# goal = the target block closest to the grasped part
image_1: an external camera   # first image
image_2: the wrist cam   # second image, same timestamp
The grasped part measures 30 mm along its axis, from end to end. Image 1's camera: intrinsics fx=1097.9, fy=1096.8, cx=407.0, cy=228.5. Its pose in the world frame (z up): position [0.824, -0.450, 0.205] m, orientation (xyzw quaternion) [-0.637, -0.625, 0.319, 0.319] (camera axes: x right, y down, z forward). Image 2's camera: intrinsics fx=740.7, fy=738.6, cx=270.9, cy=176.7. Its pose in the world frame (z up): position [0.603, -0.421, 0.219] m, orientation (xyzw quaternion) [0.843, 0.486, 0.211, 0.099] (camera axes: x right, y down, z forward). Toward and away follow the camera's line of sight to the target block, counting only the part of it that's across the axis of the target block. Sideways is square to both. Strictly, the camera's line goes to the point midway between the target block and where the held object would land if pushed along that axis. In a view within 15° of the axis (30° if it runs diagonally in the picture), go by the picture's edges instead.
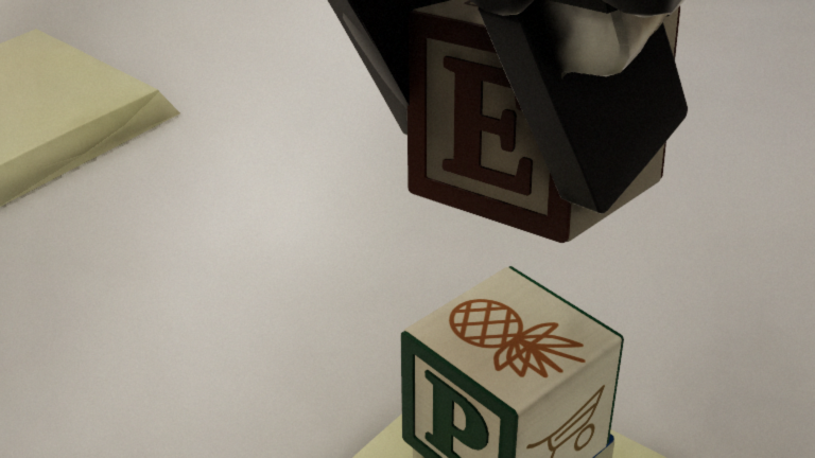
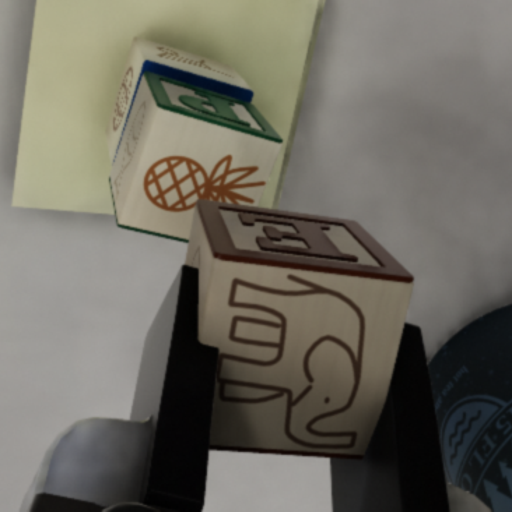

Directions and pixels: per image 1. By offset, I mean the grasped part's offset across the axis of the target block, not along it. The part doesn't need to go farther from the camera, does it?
Yes, it does.
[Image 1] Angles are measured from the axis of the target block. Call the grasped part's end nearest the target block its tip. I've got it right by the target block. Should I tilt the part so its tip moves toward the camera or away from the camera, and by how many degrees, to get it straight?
Tip away from the camera, 10°
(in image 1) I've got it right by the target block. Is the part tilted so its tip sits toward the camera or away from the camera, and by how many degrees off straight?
Tip toward the camera, 10°
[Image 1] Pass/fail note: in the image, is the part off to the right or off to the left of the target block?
Off to the right
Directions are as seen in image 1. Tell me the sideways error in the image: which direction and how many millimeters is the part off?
Right, 2.4 mm
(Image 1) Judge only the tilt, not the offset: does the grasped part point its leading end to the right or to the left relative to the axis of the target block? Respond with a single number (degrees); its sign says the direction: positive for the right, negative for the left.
+1
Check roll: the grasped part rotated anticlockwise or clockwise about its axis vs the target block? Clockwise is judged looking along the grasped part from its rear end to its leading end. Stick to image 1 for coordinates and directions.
Anticlockwise
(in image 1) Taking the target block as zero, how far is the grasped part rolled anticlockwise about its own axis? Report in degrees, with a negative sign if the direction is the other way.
+9
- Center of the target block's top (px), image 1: (512, 333)
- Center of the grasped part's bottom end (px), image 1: (536, 187)
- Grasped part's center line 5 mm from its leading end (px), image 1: (537, 158)
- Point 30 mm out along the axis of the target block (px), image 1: (520, 200)
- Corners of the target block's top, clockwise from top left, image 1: (398, 330), (508, 262), (626, 335), (515, 415)
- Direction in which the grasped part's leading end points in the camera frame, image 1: [0.01, 0.90, 0.44]
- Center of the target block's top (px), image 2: (201, 183)
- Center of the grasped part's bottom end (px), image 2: (262, 287)
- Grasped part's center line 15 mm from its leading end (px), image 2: (278, 321)
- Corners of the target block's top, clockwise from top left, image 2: (158, 103), (285, 140), (239, 255), (115, 227)
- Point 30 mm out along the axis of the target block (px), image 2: (229, 245)
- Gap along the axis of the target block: 37.4 mm
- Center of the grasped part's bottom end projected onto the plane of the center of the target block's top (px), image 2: (221, 204)
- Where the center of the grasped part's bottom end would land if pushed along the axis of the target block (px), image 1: (523, 358)
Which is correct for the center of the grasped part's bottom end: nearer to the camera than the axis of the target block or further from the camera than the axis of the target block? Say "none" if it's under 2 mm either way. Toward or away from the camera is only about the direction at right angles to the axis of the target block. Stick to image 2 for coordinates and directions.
Further
